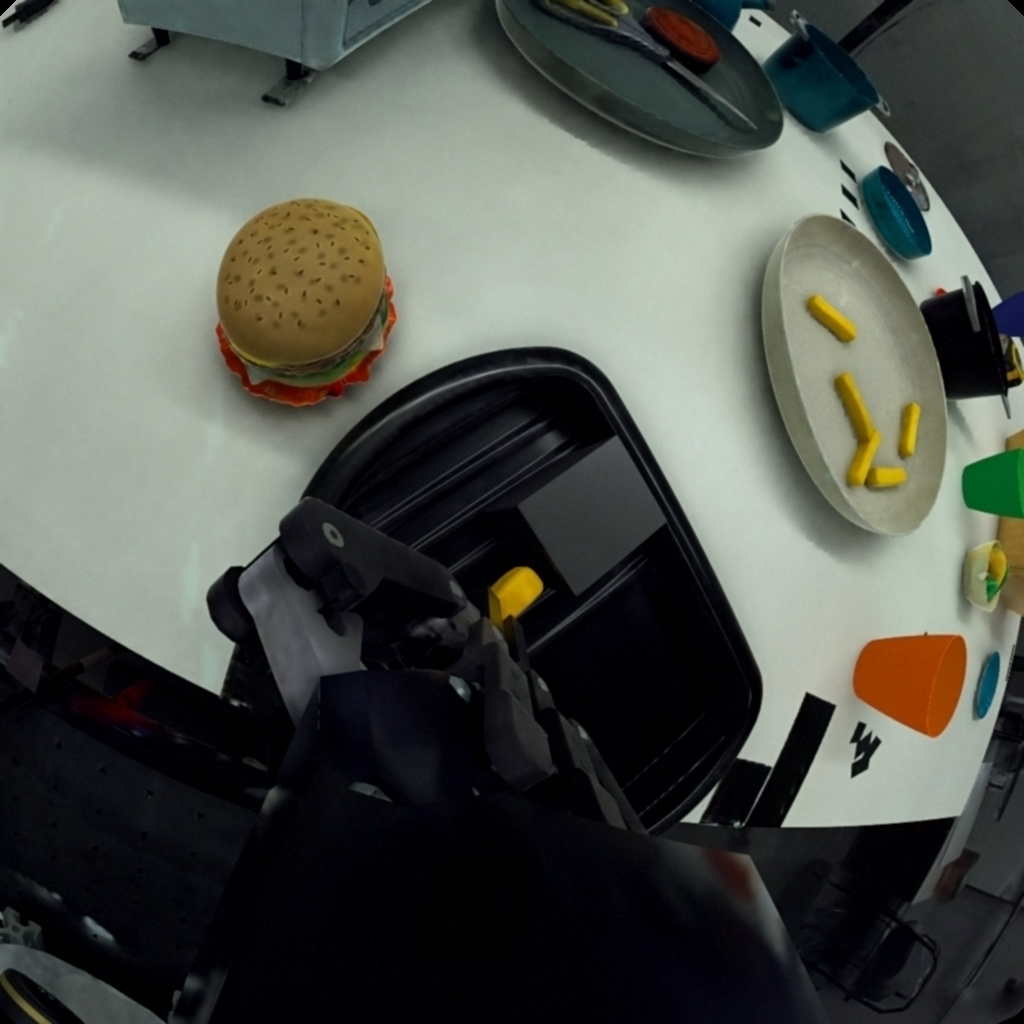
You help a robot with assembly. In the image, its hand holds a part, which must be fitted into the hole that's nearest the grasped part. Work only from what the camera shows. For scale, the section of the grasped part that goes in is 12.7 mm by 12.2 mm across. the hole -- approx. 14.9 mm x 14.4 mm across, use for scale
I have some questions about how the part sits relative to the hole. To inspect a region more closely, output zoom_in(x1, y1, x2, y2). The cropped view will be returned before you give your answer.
zoom_in(470, 520, 580, 630)
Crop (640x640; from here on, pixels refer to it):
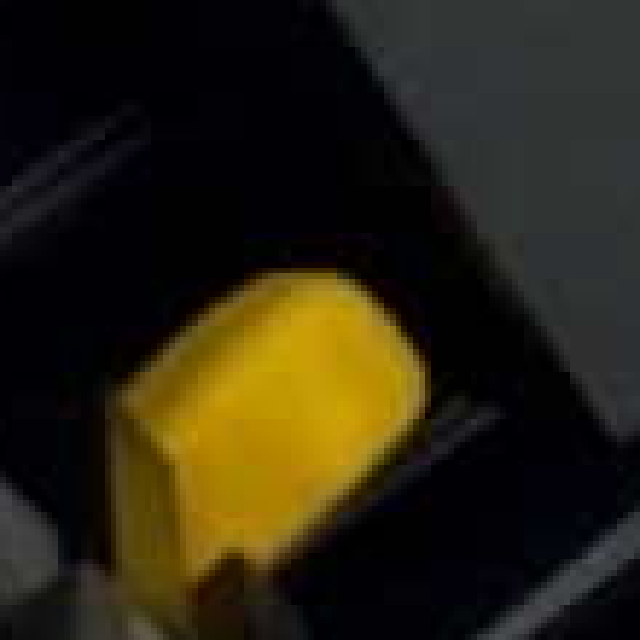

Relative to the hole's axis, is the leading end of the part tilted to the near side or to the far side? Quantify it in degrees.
far side, 1°

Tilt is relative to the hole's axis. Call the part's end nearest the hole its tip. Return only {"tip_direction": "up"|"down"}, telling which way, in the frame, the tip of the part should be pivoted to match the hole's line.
{"tip_direction": "down"}

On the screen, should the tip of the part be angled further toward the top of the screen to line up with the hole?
No
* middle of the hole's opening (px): [441, 269]
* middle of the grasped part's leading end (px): [372, 317]
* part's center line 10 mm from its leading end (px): [260, 423]
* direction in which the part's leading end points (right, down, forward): [0.72, -0.63, 0.30]
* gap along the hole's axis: 5.4 mm
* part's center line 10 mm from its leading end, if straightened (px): [249, 410]
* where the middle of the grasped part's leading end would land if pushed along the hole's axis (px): [438, 267]
